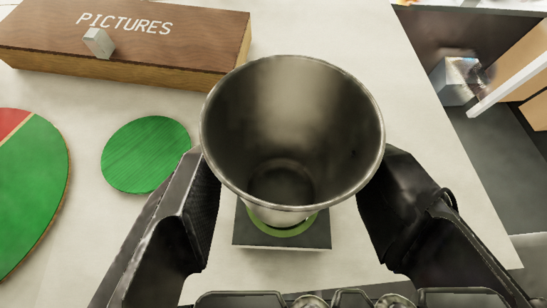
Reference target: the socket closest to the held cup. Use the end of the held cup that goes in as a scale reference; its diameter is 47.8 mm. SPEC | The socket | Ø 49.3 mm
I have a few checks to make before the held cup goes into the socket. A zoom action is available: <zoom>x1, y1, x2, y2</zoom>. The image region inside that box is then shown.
<zoom>200, 70, 400, 270</zoom>
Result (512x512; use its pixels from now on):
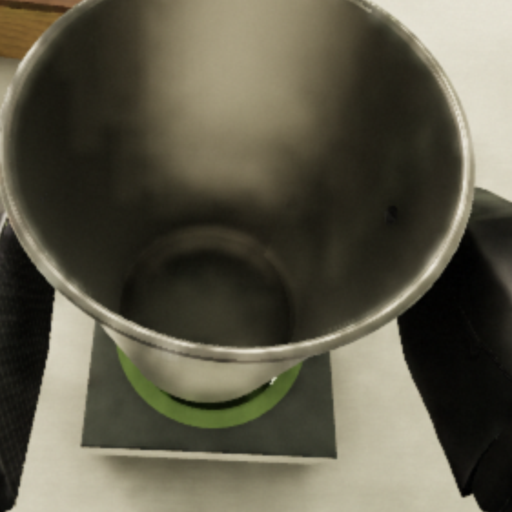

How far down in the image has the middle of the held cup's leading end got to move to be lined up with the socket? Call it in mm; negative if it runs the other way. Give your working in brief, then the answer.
Leading end at (206, 313), socket at (211, 326)
Gap along the axis ≈ 32.2 mm
Pushed straight in, it lands at (200, 343)
Its miss has a component of 16.1 px down in the image
Scale that way ≈ 3.21 px/mm
Offset = 16.1 / 3.21 = 5.0 mm
=> -5.0

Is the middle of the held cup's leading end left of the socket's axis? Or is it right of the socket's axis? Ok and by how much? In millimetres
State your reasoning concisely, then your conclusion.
Leading end at (206, 313), socket at (211, 326)
Gap along the axis ≈ 32.2 mm
Pushed straight in, it lands at (200, 343)
Its miss has a component of 10.3 px left
Scale that way ≈ 3.24 px/mm
Offset = 10.3 / 3.24 = 3.2 mm
=> left, 3.2 mm

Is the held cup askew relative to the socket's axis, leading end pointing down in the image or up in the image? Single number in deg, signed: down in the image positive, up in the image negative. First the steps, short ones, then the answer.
Leading end at (206, 313)
50 mm back along its center line: (219, 229)
If it were straight, that would be at (221, 233)
The difference has a component of 3.6 px up in the image
At about 5.12 px/mm, that's 3.6 / 5.12 = 0.7 mm
Its upper end leans asin(0.7 / 50) = 1° that way, so its leading end points down in the image
=> 1
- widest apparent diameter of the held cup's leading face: 174 px
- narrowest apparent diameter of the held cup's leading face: 168 px
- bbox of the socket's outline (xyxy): [131, 253, 290, 409]
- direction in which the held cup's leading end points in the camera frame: [-0.02, 0.45, 0.89]
